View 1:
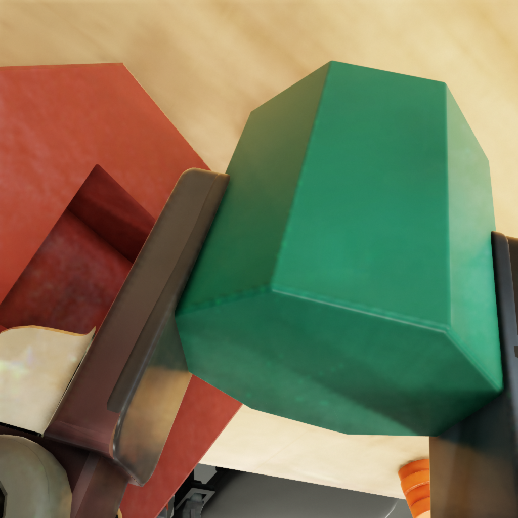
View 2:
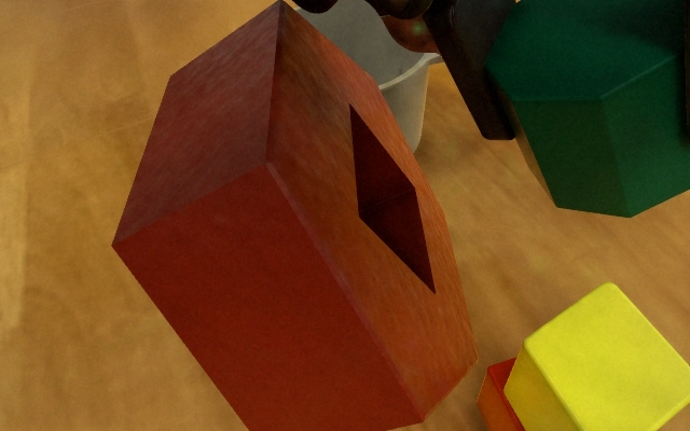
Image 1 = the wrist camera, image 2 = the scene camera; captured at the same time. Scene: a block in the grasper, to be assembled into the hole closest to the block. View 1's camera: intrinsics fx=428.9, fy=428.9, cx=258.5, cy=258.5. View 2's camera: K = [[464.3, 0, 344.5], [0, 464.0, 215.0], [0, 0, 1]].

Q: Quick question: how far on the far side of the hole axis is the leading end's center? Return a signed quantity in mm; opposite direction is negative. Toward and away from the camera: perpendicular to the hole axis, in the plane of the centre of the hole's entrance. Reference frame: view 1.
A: -0.5
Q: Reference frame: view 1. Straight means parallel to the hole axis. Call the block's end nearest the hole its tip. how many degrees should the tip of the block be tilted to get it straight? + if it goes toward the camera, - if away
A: +6°
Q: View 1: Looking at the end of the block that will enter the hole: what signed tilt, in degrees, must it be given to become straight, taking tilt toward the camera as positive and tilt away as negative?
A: 6°
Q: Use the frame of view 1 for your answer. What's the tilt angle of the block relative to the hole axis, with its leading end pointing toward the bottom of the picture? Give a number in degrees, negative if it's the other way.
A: 6
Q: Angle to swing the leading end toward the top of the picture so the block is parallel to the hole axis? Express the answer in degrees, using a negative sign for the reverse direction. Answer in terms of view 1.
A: 6
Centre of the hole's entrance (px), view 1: (123, 286)
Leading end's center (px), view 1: (248, 284)
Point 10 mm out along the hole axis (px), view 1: (154, 281)
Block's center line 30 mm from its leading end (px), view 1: (415, 237)
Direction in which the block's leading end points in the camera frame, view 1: [-0.73, 0.24, 0.64]
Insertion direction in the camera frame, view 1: [-0.82, 0.15, 0.56]
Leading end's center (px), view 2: (521, 139)
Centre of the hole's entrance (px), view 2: (392, 199)
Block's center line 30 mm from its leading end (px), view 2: (658, 62)
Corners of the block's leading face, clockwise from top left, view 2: (477, 56), (513, 103), (560, 213), (526, 164)
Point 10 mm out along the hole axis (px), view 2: (428, 183)
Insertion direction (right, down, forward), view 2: [-0.84, 0.37, 0.39]
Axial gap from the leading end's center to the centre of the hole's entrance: 33.8 mm
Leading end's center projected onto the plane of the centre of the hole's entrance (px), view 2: (388, 198)
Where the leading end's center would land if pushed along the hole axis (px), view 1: (123, 302)
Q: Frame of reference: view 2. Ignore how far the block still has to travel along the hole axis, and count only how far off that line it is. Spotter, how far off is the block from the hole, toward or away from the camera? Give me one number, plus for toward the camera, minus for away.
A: +3.4 mm
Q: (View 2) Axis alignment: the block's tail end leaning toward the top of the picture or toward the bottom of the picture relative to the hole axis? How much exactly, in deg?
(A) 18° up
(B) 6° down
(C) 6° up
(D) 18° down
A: C
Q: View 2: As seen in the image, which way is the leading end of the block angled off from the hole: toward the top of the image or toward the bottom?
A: bottom
